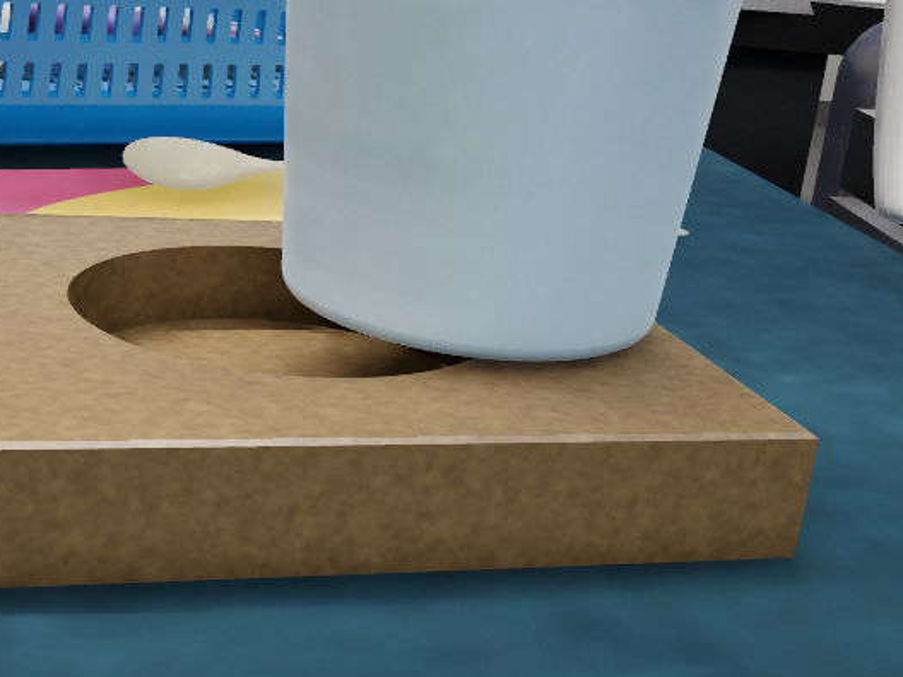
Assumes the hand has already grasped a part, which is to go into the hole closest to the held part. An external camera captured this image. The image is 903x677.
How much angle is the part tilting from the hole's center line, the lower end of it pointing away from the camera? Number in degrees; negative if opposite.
+1

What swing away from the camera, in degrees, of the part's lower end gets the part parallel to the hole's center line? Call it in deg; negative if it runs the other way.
-1

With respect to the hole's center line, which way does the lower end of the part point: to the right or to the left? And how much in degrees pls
1° left

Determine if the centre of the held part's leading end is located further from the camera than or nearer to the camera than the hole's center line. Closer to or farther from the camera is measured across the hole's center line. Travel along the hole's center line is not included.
Further

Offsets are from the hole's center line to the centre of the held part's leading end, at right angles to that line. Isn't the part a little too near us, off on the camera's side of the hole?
No

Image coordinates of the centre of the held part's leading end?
(466,301)

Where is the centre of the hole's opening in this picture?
(284,304)

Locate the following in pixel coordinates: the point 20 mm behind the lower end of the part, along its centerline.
(482,186)

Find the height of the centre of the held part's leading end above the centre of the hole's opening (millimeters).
1

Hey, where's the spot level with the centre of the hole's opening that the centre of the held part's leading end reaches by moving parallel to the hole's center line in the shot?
(465,309)
